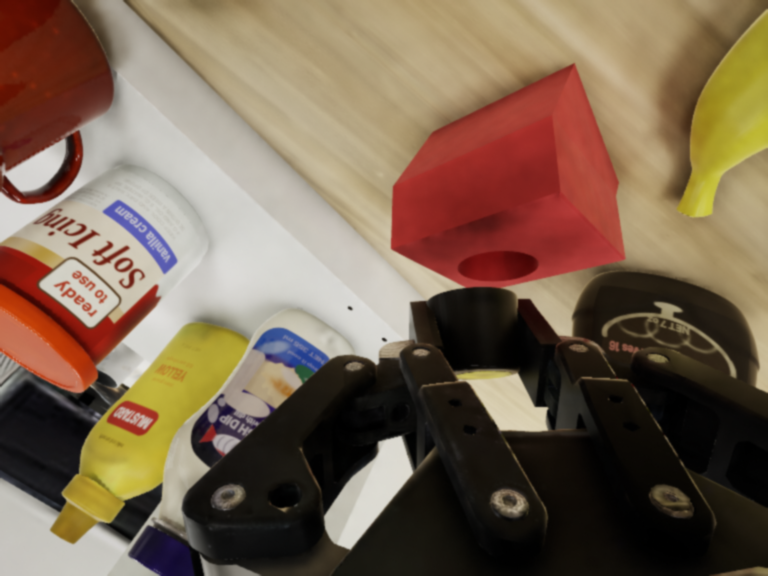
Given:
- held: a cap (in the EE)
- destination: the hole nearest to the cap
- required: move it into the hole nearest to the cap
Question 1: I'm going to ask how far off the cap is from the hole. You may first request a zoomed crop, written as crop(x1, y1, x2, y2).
crop(280, 90, 690, 500)
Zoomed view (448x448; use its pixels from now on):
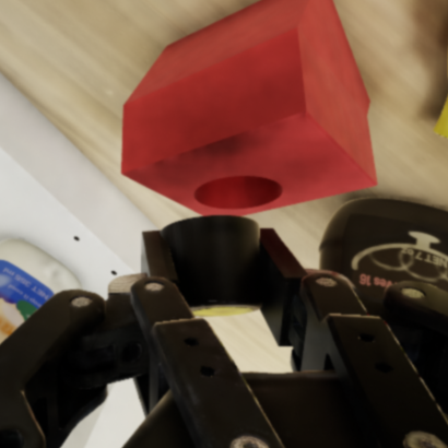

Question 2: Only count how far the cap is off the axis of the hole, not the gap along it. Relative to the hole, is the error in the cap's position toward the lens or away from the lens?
Toward the lens

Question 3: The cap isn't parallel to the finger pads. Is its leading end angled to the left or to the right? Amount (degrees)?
0°

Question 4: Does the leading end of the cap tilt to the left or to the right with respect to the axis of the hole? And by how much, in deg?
Left, 3°

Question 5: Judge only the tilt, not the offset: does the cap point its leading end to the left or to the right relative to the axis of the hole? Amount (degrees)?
Left, 3°

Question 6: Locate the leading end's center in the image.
(208, 230)

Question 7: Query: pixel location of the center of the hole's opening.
(237, 193)

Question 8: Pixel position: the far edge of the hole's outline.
(237, 209)

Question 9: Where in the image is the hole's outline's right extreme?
(282, 191)

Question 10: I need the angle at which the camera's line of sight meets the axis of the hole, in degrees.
68°

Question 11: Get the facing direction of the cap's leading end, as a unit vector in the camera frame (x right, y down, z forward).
[-0.03, -0.95, 0.32]

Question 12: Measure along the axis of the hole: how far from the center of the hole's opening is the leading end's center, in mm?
27.1 mm

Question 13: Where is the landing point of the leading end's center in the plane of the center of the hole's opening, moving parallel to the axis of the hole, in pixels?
(206, 155)

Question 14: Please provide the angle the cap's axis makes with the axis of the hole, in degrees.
4°
